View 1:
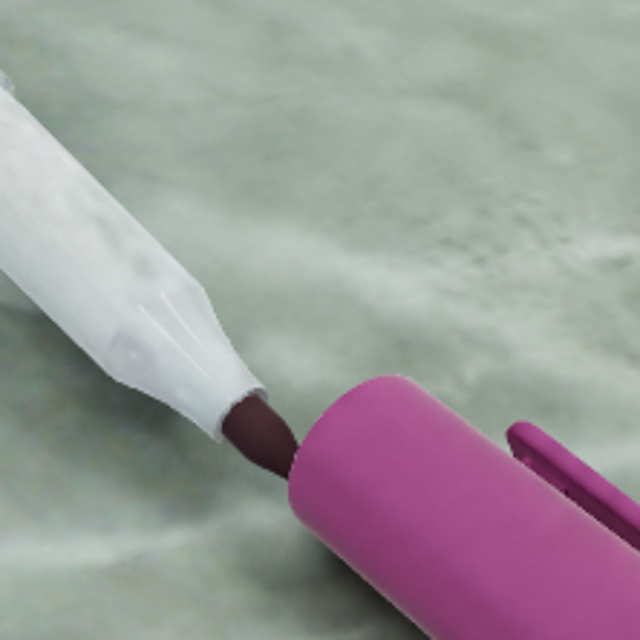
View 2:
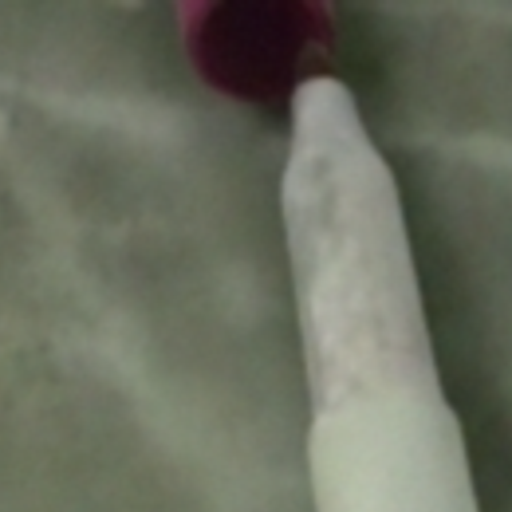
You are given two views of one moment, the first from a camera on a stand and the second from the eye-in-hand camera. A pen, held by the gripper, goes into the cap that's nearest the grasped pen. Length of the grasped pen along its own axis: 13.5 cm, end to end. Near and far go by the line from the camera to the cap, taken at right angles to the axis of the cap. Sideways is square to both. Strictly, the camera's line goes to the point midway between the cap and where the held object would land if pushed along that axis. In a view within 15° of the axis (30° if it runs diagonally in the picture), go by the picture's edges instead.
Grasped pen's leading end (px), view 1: (301, 474)
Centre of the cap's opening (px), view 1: (355, 450)
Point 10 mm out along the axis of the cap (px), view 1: (250, 364)
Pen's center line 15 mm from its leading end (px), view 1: (146, 321)
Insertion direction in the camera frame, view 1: [0.62, 0.54, -0.56]
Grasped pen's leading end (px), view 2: (312, 47)
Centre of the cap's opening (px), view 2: (262, 46)
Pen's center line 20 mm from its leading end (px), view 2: (351, 260)
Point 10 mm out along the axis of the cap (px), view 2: (285, 165)
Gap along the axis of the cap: 0.9 mm
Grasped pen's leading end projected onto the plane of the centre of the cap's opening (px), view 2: (310, 37)
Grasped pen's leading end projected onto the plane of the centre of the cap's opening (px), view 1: (310, 482)
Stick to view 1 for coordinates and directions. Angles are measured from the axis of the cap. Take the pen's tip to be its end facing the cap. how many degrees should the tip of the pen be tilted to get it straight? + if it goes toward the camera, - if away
+7°
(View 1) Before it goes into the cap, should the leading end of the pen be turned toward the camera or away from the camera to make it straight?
toward
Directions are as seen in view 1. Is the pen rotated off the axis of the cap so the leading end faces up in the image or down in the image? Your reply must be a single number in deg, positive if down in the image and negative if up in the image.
+4
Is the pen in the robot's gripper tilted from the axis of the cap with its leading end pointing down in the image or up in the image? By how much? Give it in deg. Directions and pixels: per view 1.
4° down
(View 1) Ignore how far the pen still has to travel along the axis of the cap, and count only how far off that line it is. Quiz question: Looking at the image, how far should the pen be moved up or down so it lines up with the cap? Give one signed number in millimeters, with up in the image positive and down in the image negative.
+3.2 mm
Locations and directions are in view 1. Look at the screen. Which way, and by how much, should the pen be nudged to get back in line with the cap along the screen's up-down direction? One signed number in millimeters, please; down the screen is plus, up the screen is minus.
-3.2 mm
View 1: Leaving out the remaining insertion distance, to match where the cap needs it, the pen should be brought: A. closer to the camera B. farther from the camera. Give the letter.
B
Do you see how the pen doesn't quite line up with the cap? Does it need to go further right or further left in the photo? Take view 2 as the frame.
It needs to go further left.
